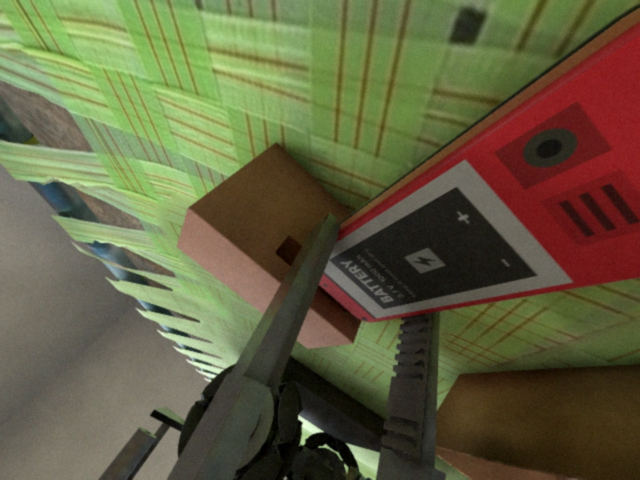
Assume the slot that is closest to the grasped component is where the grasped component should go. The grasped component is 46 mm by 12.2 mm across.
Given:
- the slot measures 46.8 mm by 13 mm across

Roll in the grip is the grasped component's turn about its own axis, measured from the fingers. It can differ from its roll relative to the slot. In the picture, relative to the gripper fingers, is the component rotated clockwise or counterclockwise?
It's rotated clockwise.
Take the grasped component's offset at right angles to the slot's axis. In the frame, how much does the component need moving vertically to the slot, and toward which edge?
8.2 mm, toward the top edge
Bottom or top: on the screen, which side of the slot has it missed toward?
bottom
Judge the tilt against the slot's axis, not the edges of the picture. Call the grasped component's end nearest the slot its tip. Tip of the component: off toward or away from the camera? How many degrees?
Away, 2°
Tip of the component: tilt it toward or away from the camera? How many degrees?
Toward, 2°
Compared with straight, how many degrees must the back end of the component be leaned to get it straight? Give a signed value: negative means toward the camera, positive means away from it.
+2°
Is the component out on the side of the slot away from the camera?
Yes
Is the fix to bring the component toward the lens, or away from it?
Toward the lens, 4.8 mm.
